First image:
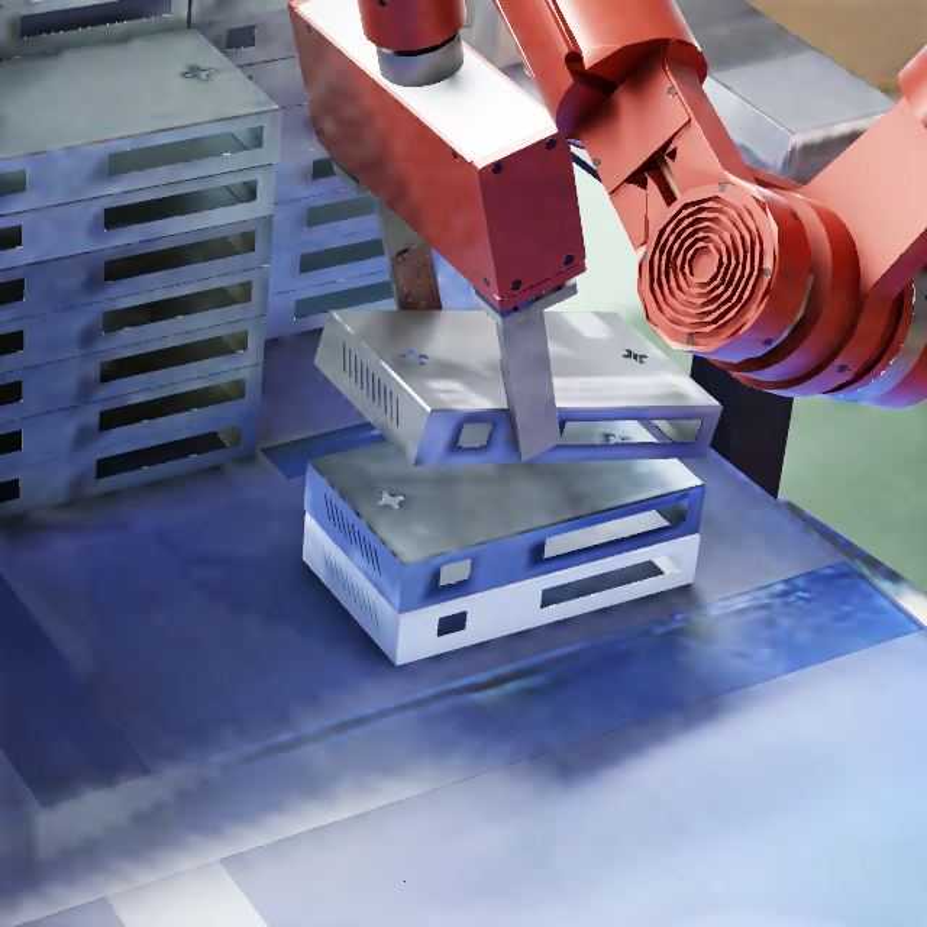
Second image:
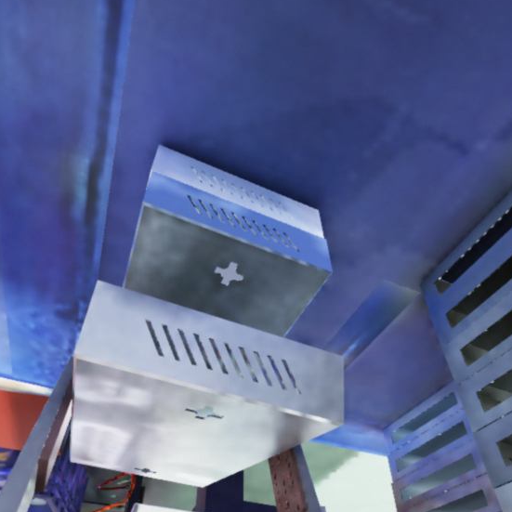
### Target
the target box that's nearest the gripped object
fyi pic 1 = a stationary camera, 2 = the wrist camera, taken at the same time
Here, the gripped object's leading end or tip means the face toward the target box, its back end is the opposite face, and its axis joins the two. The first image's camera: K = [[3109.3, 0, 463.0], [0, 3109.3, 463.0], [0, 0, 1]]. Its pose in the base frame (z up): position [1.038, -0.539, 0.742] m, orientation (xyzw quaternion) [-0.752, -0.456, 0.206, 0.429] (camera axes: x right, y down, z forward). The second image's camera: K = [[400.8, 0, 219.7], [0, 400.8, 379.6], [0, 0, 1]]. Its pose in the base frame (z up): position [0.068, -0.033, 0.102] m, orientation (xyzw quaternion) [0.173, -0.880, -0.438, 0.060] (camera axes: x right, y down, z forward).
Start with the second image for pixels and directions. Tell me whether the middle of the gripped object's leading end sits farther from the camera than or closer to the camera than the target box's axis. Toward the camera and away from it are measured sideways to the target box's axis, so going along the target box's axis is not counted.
Closer

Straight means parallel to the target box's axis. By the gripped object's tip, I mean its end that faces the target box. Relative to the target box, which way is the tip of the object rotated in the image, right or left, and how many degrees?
Right, 3 degrees

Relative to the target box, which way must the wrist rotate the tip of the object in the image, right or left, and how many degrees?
Left, 3 degrees

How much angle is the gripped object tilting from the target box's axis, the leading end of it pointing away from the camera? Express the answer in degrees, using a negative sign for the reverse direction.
-13

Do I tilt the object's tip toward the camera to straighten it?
No.

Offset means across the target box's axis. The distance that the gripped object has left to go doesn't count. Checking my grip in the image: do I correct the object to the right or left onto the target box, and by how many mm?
Right, 4.3 mm

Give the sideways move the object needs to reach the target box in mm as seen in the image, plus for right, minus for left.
+4.3 mm

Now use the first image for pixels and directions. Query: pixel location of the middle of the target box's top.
(507, 471)

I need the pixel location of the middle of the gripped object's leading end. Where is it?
(511, 410)

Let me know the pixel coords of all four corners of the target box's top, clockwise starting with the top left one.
(306, 458), (602, 387), (707, 484), (402, 564)

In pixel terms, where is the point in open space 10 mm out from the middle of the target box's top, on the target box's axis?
(509, 453)

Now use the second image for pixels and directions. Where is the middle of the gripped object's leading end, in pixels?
(175, 397)

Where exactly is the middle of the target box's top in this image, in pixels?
(189, 352)

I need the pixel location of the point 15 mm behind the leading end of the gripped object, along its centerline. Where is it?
(170, 424)

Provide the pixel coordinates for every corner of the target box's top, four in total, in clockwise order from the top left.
(141, 201), (334, 273), (214, 432), (93, 404)

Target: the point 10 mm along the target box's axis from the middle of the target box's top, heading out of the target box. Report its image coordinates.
(187, 365)

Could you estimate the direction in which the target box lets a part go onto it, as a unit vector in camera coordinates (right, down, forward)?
[0.05, -0.79, 0.61]

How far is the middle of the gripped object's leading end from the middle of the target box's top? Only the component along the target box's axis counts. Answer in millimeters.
38.3 mm

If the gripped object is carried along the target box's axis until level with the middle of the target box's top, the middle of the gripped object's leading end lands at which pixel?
(182, 344)

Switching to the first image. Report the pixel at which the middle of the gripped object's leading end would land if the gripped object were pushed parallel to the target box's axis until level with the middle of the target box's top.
(503, 480)

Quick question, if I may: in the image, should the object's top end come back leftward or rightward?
It should come back 11° leftward.

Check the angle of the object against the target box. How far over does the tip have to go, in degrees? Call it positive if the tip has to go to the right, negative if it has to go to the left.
+11°
